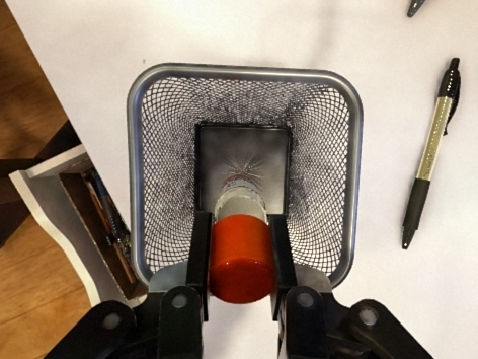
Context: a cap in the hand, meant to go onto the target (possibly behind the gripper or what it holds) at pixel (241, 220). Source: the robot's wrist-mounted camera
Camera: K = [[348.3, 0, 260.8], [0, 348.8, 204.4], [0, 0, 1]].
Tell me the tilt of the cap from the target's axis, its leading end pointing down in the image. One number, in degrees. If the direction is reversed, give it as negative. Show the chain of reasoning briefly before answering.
Leading end at (240, 238)
20 mm back along its center line: (241, 274)
If it were straight, that would be at (241, 252)
The difference has a component of 24.9 px down in the image
At about 2.56 px/mm, that's 24.9 / 2.56 = 9.7 mm
Its tail end leans asin(9.7 / 20) = 29° that way, so its leading end points up in the image
Answer: -29
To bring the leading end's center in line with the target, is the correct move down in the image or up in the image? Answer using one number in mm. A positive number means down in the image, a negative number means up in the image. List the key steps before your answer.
Leading end at (240, 238), target at (241, 220)
Gap along the axis ≈ 11.6 mm
Pushed straight on, it lands at (240, 231)
Its miss has a component of 11.2 px down in the image
Scale that way ≈ 2.14 px/mm
Offset = 11.2 / 2.14 = 5.2 mm
Answer: -5.2
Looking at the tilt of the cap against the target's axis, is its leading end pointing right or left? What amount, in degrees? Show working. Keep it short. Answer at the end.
Leading end at (240, 238)
20 mm back along its center line: (241, 274)
If it were straight, that would be at (241, 252)
The difference has a component of 0.2 px right
At about 2.67 px/mm, that's 0.2 / 2.67 = 0.1 mm
Its tail end leans asin(0.1 / 20) = 0° that way
Answer: 0°
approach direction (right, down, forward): [-0.07, -0.16, 0.98]
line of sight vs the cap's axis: 44°
